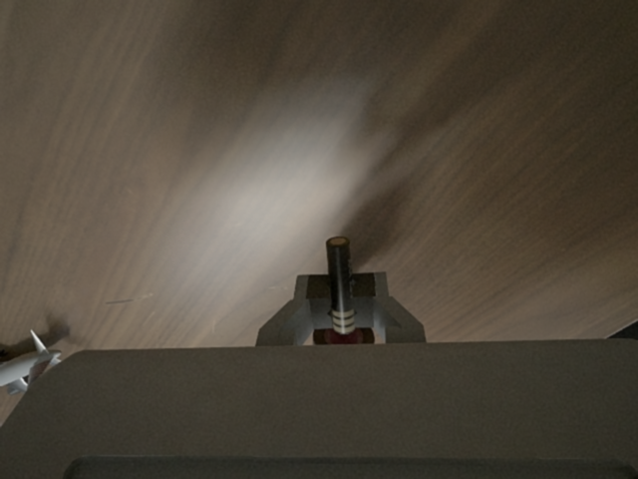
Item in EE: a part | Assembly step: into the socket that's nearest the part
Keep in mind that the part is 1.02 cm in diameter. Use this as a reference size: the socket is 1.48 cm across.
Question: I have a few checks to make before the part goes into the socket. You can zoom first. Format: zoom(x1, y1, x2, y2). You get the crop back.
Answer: zoom(250, 260, 400, 410)
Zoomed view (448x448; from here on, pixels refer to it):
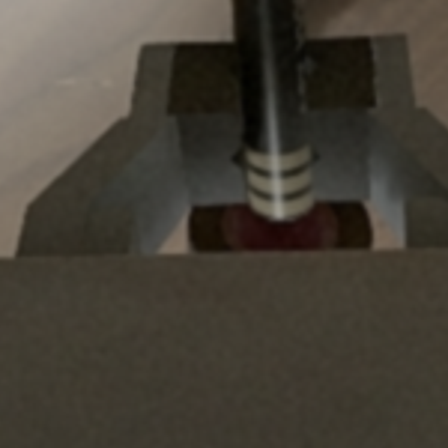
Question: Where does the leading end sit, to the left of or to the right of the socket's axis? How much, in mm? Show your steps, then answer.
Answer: Leading end at (283, 206), socket at (280, 224)
Gap along the axis ≈ 7.9 mm
Pushed straight in, it lands at (281, 242)
Its miss has a component of 2.1 px to the right
Scale that way ≈ 6.4 px/mm
Offset = 2.1 / 6.4 = 0.3 mm
Final answer: 0.3 mm right
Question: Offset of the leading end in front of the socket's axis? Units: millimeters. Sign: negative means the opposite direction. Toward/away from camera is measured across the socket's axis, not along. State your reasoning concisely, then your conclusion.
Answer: Leading end at (283, 206), socket at (280, 224)
Gap along the axis ≈ 7.9 mm
Pushed straight in, it lands at (281, 242)
Its miss has a component of 17.2 px toward the viewer
Scale that way ≈ 4.84 px/mm
Offset = 17.2 / 4.84 = 3.6 mm
Final answer: 3.6
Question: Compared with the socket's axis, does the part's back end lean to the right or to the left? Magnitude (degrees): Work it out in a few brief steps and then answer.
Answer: Leading end at (283, 206)
30 mm back along its center line: (269, 34)
If it were straight, that would be at (293, 54)
The difference has a component of 25.4 px to the left
At about 7.13 px/mm, that's 25.4 / 7.13 = 3.6 mm
Its back end leans asin(3.6 / 30) = 7° that way, so its leading end points to the right
Final answer: 7° left
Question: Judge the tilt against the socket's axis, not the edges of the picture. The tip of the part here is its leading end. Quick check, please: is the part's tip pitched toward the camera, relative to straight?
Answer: Yes
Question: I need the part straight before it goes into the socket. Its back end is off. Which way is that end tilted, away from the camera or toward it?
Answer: Away from the camera.
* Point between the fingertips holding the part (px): (277, 66)
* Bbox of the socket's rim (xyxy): [233, 190, 326, 261]
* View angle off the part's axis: 53°
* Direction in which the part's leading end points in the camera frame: [0.09, 0.90, 0.42]
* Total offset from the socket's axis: 3.6 mm
